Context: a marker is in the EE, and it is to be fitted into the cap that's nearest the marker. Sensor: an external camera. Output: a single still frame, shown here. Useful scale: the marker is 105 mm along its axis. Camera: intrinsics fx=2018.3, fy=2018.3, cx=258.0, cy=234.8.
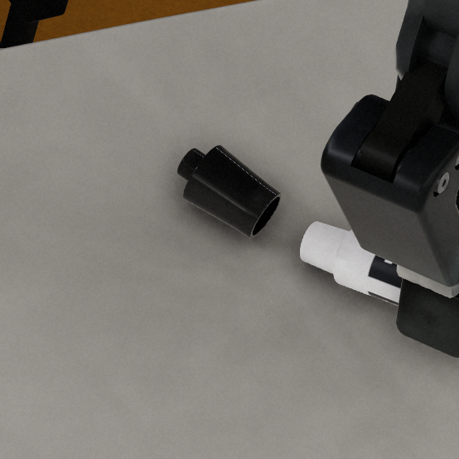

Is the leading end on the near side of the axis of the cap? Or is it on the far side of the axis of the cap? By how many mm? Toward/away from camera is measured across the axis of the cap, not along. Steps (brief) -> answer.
Leading end at [310, 241], cap at [266, 216]
Gap along the axis ≈ 13.9 mm
Pushed straight in, it lands at [271, 214]
Its miss has a component of 3.4 px to the far side
Scale that way ≈ 0.67 px/mm
Offset = 3.4 / 0.67 = 5.1 mm
So: Far side, 5.1 mm
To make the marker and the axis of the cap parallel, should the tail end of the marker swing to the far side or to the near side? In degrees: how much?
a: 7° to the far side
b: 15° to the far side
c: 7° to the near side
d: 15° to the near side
b
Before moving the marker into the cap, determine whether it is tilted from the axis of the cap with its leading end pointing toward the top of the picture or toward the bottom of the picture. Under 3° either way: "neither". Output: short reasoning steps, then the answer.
Leading end at [310, 241]
20 mm back along its center line: [372, 264]
If it were straight, that would be at [368, 280]
The difference has a component of 15.9 px toward the top of the picture
At about 3.55 px/mm, that's 15.9 / 3.55 = 4.5 mm
Its tail end leans asin(4.5 / 20) = 13° that way, so its leading end points toward the bottom of the picture
So: Down
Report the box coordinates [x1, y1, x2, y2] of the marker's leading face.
[299, 221, 321, 261]
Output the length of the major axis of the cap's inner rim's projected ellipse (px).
47 px
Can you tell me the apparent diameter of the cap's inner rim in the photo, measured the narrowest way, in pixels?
9 px
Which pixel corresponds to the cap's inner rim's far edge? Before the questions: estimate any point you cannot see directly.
[269, 218]
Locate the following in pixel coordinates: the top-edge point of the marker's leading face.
[318, 221]
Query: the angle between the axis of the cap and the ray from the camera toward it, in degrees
79°
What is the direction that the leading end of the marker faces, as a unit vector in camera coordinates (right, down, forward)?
[-0.85, -0.32, 0.42]
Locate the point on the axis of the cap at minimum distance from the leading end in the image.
[305, 243]
